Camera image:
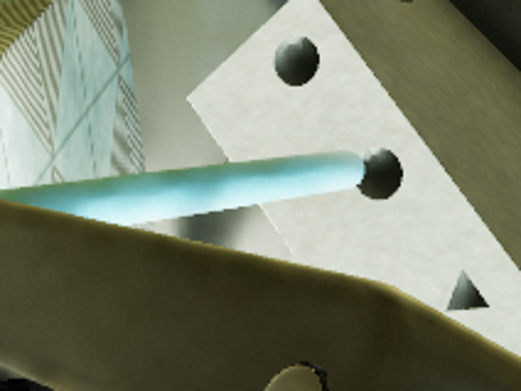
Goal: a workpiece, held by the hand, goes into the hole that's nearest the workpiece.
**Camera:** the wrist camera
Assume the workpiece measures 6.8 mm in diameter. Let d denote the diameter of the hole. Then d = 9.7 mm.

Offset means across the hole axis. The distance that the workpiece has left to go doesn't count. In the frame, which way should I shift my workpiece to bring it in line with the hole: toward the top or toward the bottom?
bottom
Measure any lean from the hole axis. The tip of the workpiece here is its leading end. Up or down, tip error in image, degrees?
Up 4°
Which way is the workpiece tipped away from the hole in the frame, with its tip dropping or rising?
rising
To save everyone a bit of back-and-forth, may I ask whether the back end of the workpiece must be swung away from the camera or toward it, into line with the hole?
Away
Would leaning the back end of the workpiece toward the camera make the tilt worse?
Yes
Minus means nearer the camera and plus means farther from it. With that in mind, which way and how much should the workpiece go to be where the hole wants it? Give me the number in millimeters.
+2.1 mm
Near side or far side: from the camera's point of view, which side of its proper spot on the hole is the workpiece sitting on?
Near side
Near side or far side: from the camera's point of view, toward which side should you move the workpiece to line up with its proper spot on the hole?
Far side
